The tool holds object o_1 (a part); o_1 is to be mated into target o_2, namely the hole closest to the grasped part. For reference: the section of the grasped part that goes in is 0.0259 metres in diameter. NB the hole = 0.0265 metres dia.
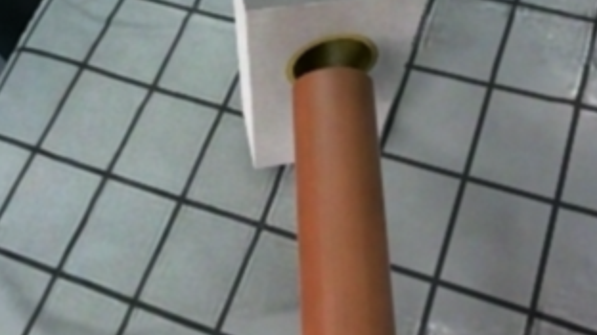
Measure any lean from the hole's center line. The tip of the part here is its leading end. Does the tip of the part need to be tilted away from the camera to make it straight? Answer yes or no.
yes
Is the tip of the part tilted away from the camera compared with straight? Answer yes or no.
no
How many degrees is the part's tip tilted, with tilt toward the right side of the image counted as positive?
10°
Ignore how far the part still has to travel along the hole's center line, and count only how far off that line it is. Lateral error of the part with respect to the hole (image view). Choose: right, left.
Left
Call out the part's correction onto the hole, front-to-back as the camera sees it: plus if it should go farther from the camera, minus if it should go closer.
+3 mm
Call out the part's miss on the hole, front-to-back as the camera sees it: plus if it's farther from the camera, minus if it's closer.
-3 mm
